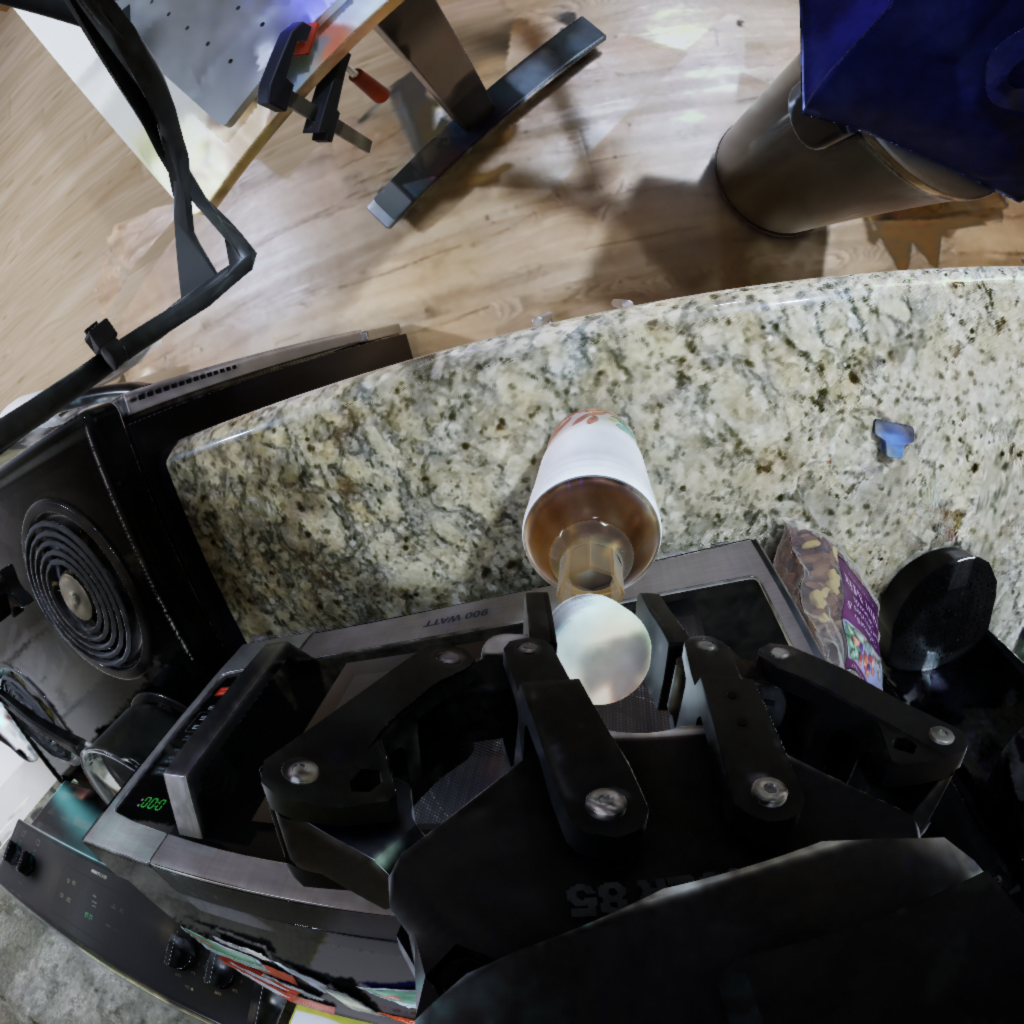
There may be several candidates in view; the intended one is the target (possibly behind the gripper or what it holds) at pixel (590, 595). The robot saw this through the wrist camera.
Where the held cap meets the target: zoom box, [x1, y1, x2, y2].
[480, 530, 690, 740]
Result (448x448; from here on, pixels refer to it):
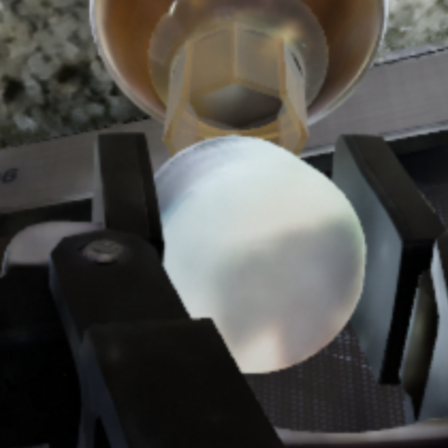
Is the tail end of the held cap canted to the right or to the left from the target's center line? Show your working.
Leading end at (231,233)
20 mm back along its center line: (253,270)
If it were straight, that would be at (228,318)
The difference has a component of 22.9 px to the right
At about 7.32 px/mm, that's 22.9 / 7.32 = 3.1 mm
Its tail end leans asin(3.1 / 20) = 9° that way, so its leading end points to the left
So: Right
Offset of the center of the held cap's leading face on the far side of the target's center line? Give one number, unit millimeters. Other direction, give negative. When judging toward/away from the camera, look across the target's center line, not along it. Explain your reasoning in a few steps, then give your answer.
Leading end at (231,233), target at (235,139)
Gap along the axis ≈ 27.9 mm
Pushed straight on, it lands at (233,137)
Its miss has a component of 1.4 px nearer to the camera
Scale that way ≈ 4.9 px/mm
Offset = 1.4 / 4.9 = 0.3 mm
So: -0.3
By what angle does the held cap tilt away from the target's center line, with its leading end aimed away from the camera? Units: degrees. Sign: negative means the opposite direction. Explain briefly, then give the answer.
Leading end at (231,233)
20 mm back along its center line: (253,270)
If it were straight, that would be at (228,318)
The difference has a component of 40.7 px nearer to the camera
At about 5.59 px/mm, that's 40.7 / 5.59 = 7.3 mm
Its tail end leans asin(7.3 / 20) = 21° that way, so its leading end points further from the camera
So: 21
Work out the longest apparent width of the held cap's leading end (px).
198 px
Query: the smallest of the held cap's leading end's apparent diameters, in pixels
188 px
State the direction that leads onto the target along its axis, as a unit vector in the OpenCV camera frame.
[0.14, -0.39, 0.91]
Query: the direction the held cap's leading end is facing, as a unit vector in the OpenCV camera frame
[-0.01, -0.02, 1.00]
